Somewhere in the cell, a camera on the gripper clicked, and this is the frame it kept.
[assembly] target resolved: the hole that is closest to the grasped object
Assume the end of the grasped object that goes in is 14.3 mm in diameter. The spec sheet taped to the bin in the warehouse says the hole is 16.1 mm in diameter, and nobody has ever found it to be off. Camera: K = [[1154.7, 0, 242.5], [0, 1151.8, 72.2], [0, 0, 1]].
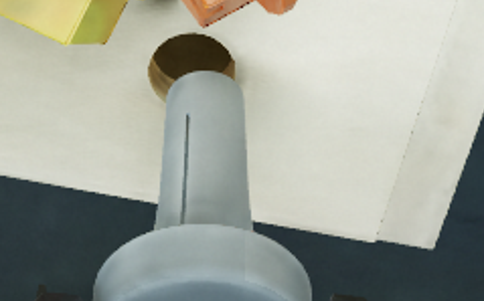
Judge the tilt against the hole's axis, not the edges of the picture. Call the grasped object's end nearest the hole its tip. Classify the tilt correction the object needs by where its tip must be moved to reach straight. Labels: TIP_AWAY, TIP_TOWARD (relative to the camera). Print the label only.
TIP_AWAY
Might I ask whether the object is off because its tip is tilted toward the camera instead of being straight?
Yes
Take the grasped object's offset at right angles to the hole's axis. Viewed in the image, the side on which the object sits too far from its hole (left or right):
Right
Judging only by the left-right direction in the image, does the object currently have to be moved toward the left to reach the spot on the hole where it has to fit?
Yes
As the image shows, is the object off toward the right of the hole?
Yes
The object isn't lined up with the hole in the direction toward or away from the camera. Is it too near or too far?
Too far
